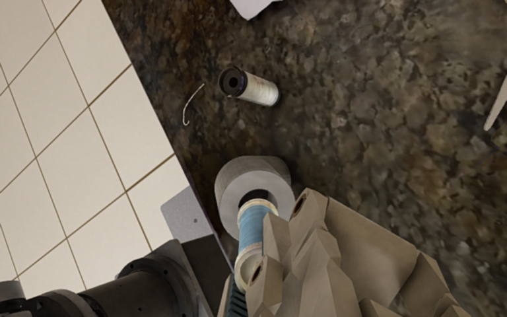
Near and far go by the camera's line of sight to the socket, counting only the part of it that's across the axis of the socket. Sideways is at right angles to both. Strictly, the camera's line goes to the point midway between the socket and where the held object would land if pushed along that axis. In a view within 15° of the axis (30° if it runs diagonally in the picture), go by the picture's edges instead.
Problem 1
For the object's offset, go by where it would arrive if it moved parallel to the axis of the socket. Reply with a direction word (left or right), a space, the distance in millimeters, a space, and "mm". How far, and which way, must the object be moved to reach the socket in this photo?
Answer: right 2.4 mm
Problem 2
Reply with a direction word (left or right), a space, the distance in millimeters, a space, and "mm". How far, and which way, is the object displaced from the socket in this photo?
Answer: left 2.4 mm
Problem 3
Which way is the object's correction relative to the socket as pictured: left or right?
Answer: Right
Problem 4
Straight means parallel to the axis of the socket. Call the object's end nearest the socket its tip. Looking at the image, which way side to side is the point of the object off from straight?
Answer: Right
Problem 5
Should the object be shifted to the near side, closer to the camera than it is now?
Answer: No
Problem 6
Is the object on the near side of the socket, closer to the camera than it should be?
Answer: Yes
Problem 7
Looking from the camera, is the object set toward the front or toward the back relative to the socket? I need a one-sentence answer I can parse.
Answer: It is set toward the front.
